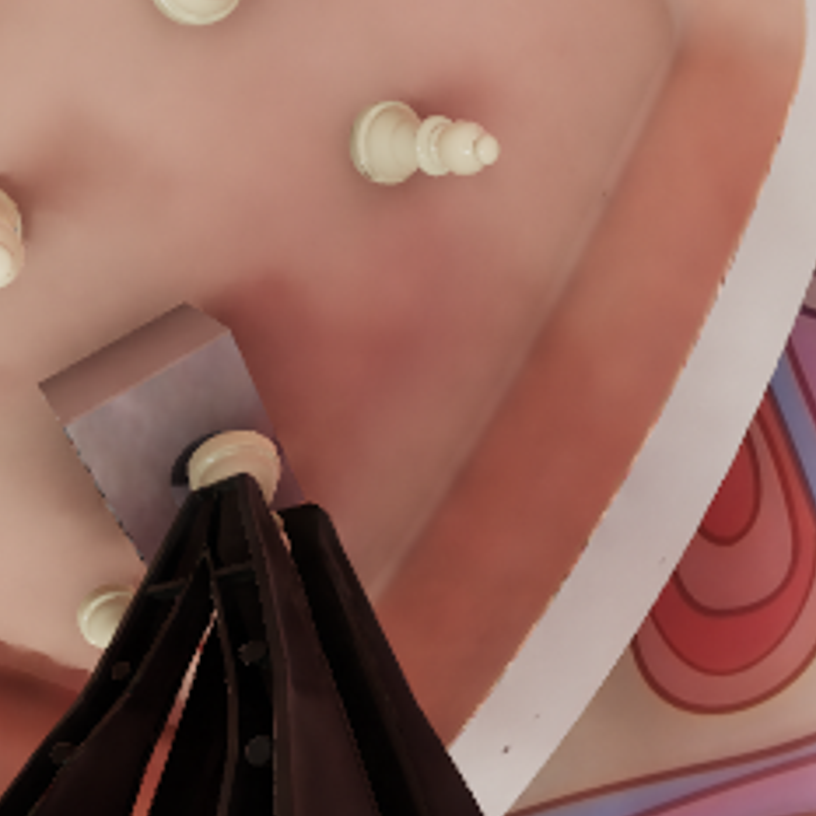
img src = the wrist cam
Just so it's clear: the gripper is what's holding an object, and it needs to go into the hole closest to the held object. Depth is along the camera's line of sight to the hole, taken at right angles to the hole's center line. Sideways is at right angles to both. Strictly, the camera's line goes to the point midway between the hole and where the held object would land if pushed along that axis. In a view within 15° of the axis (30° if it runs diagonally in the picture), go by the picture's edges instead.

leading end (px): (232, 463)
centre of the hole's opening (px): (216, 476)
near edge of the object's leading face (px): (205, 440)
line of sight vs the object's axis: 47°
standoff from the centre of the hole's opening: 5 mm
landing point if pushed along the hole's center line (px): (219, 451)

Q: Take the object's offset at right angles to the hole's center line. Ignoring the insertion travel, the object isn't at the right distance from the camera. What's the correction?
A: Move it farther from the camera.

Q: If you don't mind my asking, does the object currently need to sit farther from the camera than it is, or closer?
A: farther

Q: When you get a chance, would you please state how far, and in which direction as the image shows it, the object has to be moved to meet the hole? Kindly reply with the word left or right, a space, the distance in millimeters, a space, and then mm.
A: left 3 mm

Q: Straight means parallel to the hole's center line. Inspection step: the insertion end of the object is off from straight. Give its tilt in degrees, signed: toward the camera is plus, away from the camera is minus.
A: 9°
